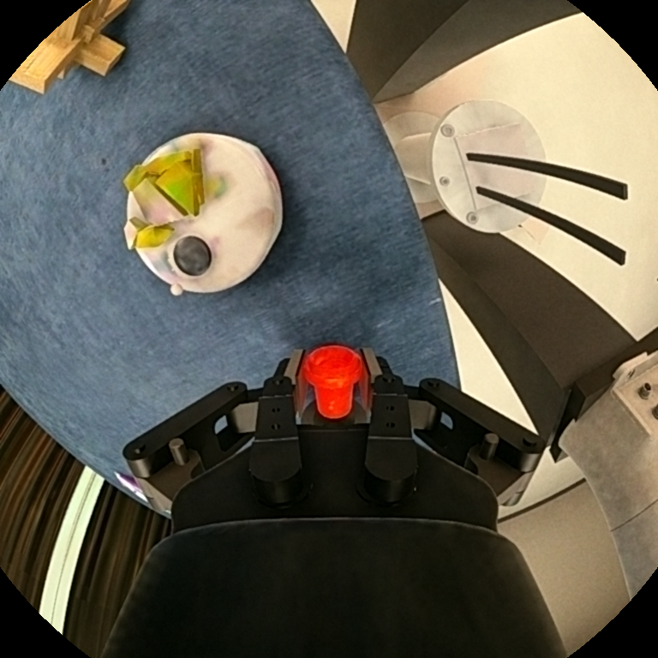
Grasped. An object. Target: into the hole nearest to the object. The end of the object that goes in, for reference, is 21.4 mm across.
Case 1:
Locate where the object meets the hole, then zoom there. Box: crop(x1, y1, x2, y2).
crop(280, 340, 400, 460)
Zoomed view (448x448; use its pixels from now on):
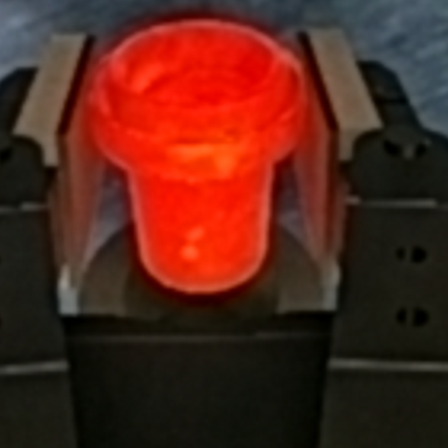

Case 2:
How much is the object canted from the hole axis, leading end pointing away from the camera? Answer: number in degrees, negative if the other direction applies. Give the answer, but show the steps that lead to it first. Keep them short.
Leading end at (203, 256)
30 mm back along its center line: (197, 95)
If it were straight, that would be at (198, 120)
The difference has a component of 28.6 px farther from the camera
At about 4.91 px/mm, that's 28.6 / 4.91 = 5.8 mm
Its tail end leans asin(5.8 / 30) = 11° that way, so its leading end points closer to the camera
Answer: -11

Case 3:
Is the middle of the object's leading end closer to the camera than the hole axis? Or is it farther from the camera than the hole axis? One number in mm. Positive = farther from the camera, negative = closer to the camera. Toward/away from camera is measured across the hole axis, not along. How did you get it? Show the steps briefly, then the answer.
Leading end at (203, 256), hole at (201, 293)
Gap along the axis ≈ 9.4 mm
Pushed straight in, it lands at (204, 291)
Its miss has a component of 2.0 px farther from the camera
Scale that way ≈ 4.85 px/mm
Offset = 2.0 / 4.85 = 0.4 mm
Answer: 0.4
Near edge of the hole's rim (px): (203, 359)
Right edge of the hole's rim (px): (280, 290)
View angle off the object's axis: 50 deg
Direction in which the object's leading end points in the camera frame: [0.04, 0.91, 0.41]
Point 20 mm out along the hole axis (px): (198, 215)
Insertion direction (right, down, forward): [0.03, 0.82, 0.58]
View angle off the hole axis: 36 deg
